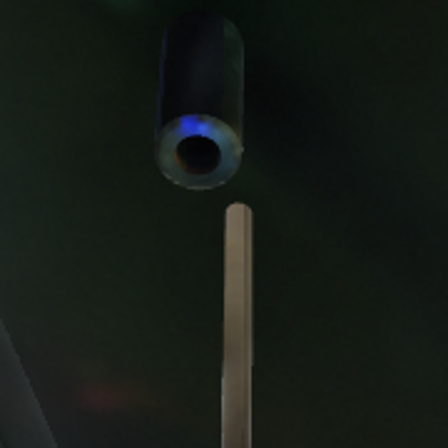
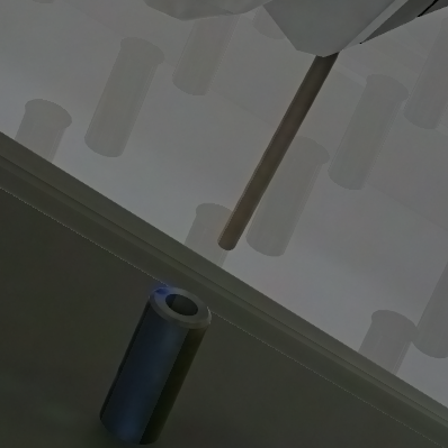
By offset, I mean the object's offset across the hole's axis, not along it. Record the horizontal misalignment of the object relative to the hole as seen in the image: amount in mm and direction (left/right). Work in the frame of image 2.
2 mm right
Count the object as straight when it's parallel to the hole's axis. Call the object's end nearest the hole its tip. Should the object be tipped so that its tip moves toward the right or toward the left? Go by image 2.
Its tip should move toward the right.
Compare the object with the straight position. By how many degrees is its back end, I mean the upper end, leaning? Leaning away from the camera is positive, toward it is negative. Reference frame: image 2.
-2°
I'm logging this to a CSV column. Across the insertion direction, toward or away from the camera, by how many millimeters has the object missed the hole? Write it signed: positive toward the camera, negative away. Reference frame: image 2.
-3
